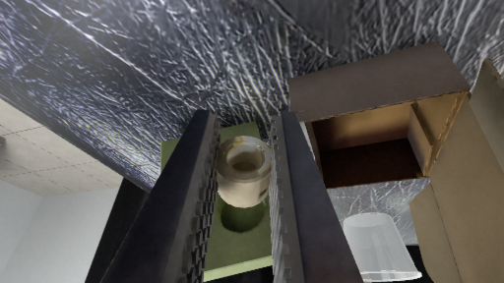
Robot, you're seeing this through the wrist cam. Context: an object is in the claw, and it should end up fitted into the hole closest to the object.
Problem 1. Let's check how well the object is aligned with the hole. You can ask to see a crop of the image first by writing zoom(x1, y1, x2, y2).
zoom(200, 150, 330, 280)
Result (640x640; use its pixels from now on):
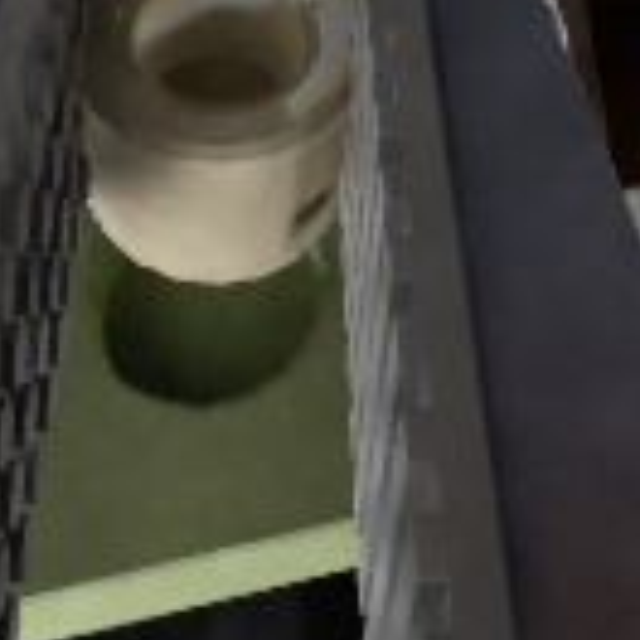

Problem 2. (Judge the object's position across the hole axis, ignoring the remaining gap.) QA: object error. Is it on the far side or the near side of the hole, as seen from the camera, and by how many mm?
Near side, 4.2 mm

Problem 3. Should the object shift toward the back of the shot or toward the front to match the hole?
Toward the back

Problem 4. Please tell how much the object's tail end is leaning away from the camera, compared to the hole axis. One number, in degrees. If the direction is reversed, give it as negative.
+4.4

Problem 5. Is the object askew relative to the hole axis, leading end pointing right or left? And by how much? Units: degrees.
Left, 9.3°

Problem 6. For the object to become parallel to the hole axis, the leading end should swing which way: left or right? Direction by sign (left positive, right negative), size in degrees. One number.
-9.3
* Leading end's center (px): [215, 170]
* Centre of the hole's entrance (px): [202, 280]
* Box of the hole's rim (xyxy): [82, 170, 323, 405]
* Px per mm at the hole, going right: 10.6
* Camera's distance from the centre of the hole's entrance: 11.9 cm
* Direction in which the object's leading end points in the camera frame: [-0.03, 0.68, 0.74]
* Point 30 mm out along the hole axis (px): [149, 136]
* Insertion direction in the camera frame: [0.10, 0.58, 0.81]
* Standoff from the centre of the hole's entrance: 29.6 mm
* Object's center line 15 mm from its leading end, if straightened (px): [186, 67]
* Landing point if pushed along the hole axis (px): [255, 307]
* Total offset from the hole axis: 5.8 mm
